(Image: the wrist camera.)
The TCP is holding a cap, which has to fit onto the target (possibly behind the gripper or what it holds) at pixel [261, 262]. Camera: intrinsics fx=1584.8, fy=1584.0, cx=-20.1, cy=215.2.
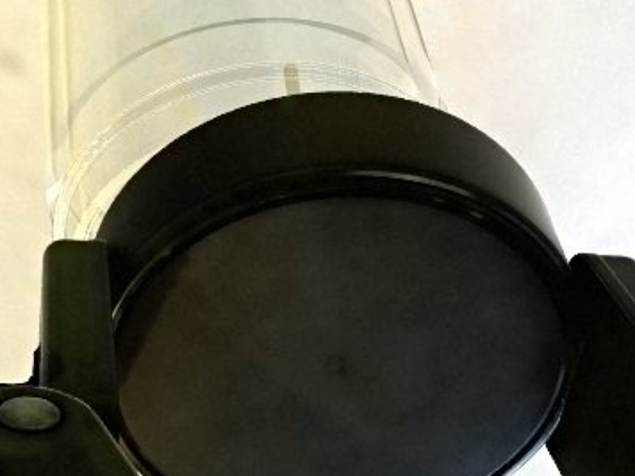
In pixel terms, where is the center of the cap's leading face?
[317, 285]

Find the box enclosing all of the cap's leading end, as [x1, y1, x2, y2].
[86, 90, 555, 449]

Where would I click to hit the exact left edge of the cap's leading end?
[90, 319]

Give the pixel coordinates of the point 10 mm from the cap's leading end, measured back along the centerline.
[328, 345]

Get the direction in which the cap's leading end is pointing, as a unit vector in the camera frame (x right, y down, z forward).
[0.05, -0.59, 0.81]

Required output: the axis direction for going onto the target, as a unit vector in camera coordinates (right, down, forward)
[0.02, -0.71, 0.70]

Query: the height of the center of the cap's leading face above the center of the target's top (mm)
4.7

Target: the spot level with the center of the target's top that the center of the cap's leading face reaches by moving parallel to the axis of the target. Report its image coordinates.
[311, 253]

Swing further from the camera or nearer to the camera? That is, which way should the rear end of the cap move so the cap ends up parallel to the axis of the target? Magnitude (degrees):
9° further

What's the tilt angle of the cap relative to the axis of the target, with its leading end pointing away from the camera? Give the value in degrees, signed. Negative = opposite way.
9

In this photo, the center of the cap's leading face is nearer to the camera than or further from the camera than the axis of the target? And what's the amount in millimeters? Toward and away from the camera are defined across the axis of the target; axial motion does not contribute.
0.2 mm nearer

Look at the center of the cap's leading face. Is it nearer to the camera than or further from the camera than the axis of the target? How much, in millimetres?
0.2 mm nearer

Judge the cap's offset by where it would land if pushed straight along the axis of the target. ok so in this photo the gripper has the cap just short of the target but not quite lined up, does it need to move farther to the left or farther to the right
farther to the left
